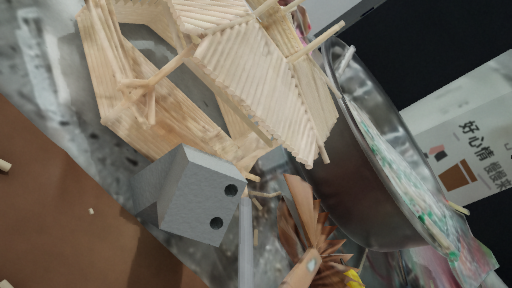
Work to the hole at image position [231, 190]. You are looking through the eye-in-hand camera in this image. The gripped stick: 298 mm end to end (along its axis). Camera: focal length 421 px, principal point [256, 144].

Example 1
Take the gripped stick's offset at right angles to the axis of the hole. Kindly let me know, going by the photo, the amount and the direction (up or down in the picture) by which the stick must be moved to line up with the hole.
Up, 6.9 mm
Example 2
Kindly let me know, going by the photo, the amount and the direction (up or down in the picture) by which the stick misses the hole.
Down, 6.9 mm
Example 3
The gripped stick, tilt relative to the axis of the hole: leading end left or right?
right
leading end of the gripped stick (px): [245, 201]
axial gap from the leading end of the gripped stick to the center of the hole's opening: 1.3 mm
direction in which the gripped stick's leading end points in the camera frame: [-0.03, -0.46, 0.89]
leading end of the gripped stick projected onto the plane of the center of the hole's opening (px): [244, 201]
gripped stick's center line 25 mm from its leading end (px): [245, 229]
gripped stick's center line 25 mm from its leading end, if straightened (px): [256, 218]
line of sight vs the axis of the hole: 22°
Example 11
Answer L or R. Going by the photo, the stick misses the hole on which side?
R
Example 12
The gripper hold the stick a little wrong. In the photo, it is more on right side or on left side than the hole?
Right side
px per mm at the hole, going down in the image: 1.7
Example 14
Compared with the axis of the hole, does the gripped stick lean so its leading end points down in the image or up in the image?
up
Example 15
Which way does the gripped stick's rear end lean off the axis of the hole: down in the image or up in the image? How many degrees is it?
down, 15°
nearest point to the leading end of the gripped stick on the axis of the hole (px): [231, 191]
